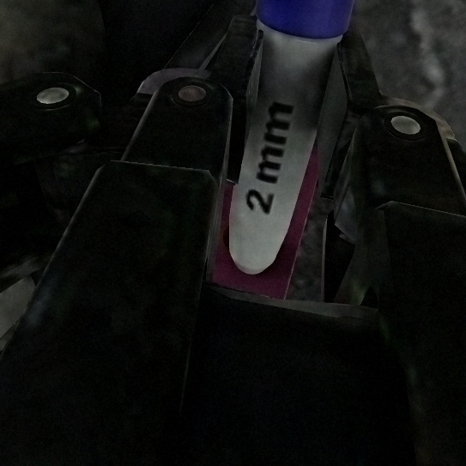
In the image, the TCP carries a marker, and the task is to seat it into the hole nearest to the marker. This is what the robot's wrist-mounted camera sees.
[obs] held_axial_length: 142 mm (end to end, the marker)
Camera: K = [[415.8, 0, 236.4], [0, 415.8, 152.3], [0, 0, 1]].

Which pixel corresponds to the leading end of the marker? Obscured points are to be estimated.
(250, 262)

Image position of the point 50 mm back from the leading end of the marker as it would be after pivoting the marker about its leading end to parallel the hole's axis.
(272, 134)

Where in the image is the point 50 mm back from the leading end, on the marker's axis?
(273, 142)

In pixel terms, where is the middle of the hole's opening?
(252, 239)

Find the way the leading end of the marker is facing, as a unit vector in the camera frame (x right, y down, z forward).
[-0.11, 0.80, 0.59]

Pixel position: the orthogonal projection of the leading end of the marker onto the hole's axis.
(252, 237)

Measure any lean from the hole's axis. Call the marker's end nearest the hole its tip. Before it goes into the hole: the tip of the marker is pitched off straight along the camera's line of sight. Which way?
Away from the lens

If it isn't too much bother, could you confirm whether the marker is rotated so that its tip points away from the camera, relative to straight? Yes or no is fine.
Yes

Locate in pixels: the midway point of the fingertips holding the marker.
(291, 61)

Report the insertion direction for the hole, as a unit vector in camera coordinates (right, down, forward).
[-0.11, 0.85, 0.52]

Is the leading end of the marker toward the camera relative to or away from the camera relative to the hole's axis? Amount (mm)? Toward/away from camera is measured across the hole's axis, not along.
toward, 12.3 mm

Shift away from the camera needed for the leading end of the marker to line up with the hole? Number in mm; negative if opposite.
12.3

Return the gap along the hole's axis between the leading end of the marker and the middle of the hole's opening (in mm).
1.0 mm
